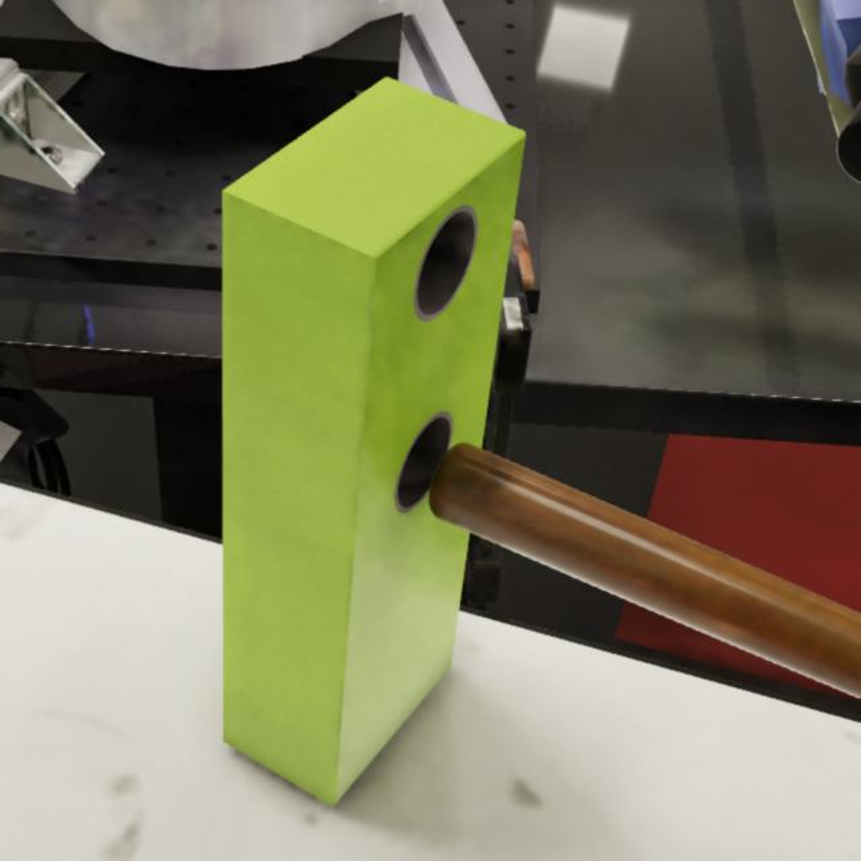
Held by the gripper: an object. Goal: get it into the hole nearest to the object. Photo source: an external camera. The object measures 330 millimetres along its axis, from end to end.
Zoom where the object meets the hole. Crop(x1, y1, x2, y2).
crop(320, 230, 740, 650)
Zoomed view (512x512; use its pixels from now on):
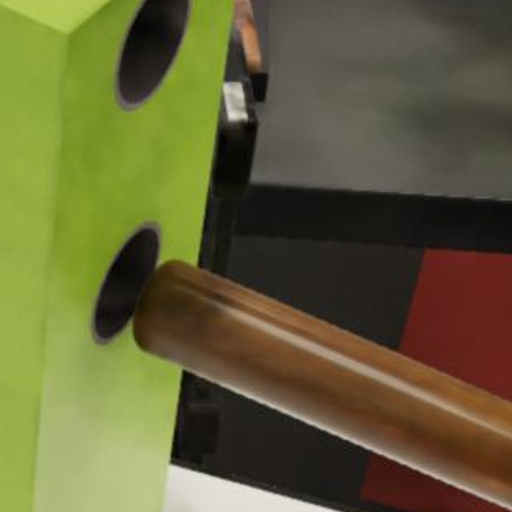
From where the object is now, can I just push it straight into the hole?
Not yet. Swing the object's rear end 2° down in the image and 3° away from the camera, pivoting on its leading end. Then slide it straight in.
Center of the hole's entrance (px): [127, 283]
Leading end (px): [150, 300]
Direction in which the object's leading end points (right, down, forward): [-0.84, -0.36, 0.40]
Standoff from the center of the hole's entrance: 5.1 mm
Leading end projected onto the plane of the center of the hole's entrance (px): [124, 287]
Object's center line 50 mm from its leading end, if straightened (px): [419, 432]
